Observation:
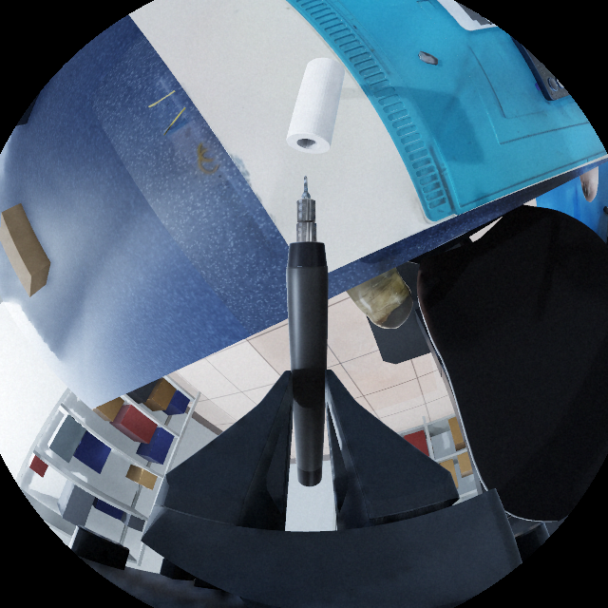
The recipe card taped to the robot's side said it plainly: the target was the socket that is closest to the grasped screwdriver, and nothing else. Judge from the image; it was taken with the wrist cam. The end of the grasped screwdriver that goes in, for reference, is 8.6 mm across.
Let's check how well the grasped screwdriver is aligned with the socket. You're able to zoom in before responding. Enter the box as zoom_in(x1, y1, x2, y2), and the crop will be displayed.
zoom_in(240, 100, 370, 230)
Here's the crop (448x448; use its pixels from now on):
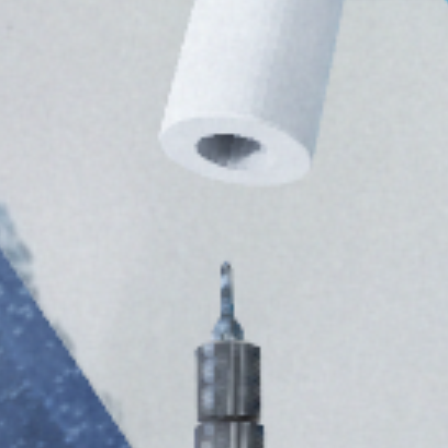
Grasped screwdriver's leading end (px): [226, 260]
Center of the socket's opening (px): [235, 153]
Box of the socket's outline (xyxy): [195, 133, 275, 170]
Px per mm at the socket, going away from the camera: 3.3
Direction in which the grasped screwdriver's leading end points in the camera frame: [-0.02, -0.98, -0.21]
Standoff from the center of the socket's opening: 15.8 mm
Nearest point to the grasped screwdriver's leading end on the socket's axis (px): [212, 258]
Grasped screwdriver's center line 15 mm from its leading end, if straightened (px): [204, 370]
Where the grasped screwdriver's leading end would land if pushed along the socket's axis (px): [248, 155]

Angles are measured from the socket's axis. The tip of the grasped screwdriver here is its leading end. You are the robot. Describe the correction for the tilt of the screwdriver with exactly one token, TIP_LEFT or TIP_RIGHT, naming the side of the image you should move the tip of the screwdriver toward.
TIP_RIGHT
